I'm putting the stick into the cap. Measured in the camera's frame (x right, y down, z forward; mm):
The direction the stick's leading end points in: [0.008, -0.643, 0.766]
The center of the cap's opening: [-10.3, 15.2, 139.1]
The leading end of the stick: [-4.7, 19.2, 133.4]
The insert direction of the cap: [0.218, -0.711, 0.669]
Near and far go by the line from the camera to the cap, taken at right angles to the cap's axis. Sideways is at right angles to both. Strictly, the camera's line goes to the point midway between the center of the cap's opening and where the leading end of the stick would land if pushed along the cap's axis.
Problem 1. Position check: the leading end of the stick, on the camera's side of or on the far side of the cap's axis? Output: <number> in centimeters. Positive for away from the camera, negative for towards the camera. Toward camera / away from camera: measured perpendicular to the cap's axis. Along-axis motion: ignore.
-0.29
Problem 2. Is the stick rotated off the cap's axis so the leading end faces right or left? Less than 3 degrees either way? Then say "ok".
left
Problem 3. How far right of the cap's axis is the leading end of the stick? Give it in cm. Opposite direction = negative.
0.65
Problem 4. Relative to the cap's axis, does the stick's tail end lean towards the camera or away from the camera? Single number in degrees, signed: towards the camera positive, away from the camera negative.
9
